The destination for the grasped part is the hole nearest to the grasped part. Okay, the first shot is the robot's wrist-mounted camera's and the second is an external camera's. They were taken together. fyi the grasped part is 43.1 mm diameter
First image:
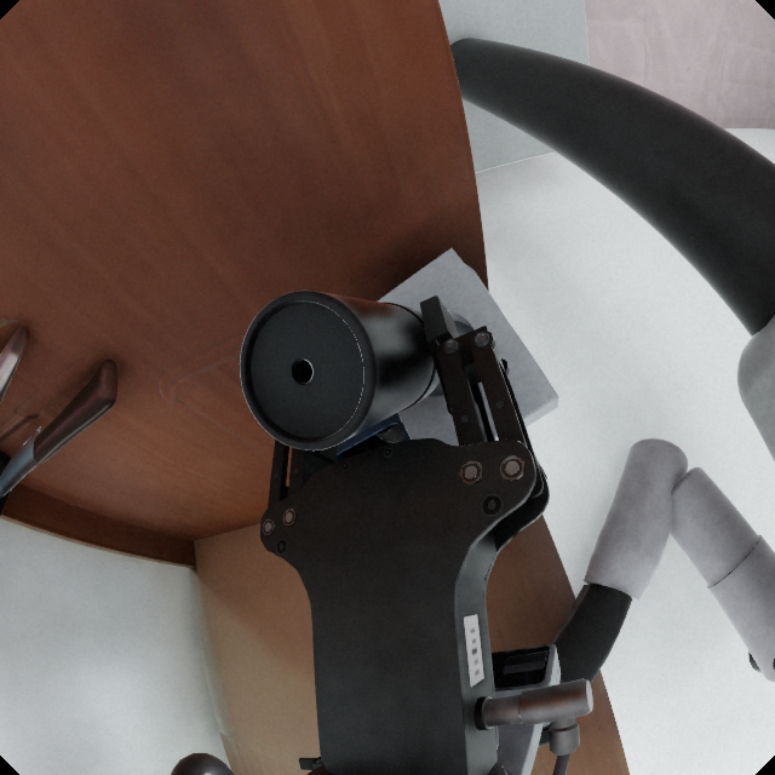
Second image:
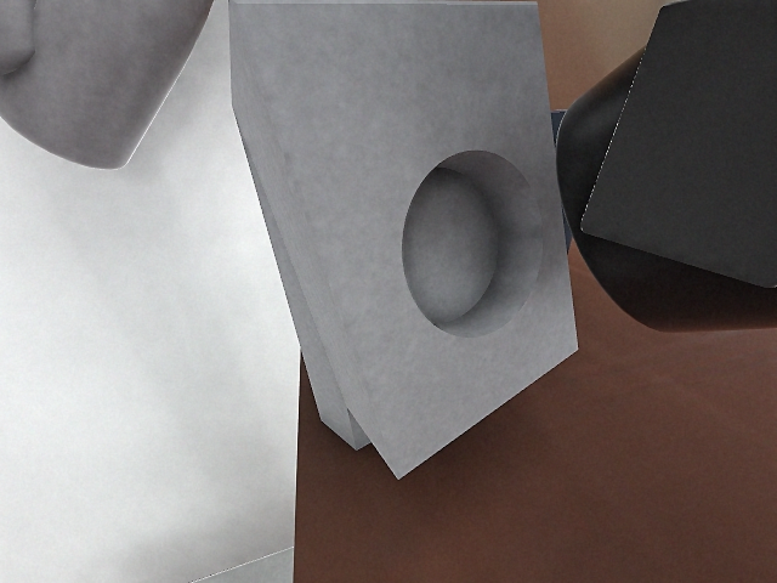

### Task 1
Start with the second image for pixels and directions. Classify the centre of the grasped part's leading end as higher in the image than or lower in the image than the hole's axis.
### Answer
Higher
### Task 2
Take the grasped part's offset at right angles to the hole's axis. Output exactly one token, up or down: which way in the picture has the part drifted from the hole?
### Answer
up
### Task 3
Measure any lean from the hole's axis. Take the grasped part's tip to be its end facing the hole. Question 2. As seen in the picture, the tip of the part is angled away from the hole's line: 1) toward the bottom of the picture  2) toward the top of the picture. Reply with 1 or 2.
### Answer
1
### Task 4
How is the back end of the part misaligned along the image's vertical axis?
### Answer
Tilted up
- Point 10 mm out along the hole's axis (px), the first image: [427, 346]
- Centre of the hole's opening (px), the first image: [434, 351]
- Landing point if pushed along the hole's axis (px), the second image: [511, 221]
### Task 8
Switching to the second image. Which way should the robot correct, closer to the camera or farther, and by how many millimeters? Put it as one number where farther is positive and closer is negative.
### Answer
-10.1 mm
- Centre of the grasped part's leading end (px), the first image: [396, 356]
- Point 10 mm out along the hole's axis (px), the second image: [516, 247]
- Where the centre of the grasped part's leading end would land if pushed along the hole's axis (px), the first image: [418, 369]
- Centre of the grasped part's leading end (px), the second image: [639, 208]
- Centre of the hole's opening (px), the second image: [481, 248]
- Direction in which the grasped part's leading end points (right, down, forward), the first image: [0.34, -0.13, 0.93]
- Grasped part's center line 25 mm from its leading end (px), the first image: [374, 359]
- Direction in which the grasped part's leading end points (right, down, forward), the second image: [-0.41, 0.19, 0.89]
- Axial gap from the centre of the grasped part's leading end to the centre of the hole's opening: 27.2 mm
